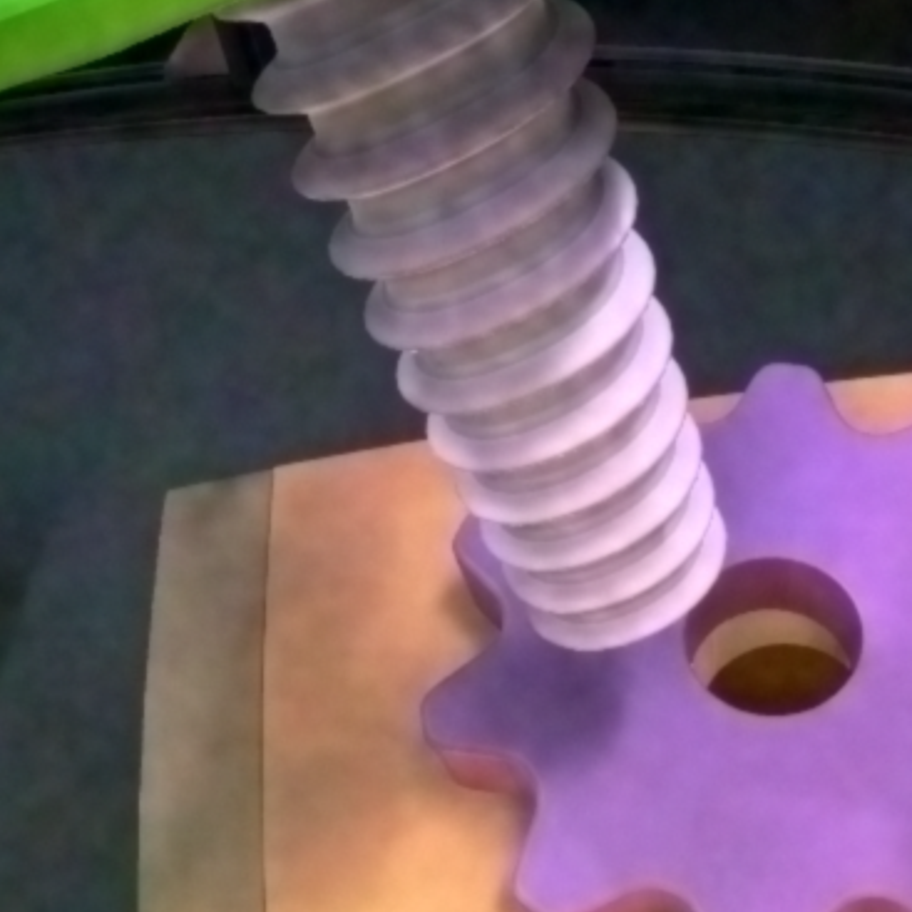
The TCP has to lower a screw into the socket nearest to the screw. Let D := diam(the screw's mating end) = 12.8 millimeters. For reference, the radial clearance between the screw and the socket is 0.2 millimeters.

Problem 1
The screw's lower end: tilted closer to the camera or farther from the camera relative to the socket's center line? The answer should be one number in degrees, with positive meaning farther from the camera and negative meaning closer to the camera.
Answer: -4
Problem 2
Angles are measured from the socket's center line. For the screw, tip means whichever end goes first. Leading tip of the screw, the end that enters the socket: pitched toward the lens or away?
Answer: Toward the lens
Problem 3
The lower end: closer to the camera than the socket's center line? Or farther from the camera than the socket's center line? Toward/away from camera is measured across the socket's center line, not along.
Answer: Closer
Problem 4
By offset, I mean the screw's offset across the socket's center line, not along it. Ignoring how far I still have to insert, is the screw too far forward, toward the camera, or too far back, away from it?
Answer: It's too far forward.
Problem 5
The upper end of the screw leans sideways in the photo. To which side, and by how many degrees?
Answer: Left, 8°
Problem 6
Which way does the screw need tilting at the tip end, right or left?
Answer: Left
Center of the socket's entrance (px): x=773, y=632
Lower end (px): x=618, y=587
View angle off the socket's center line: 28 deg
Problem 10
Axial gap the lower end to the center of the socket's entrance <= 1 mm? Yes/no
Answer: No
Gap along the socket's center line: 16 mm
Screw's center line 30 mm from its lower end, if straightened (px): x=554, y=193
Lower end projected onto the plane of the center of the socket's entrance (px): x=640, y=701
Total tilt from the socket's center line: 9 deg
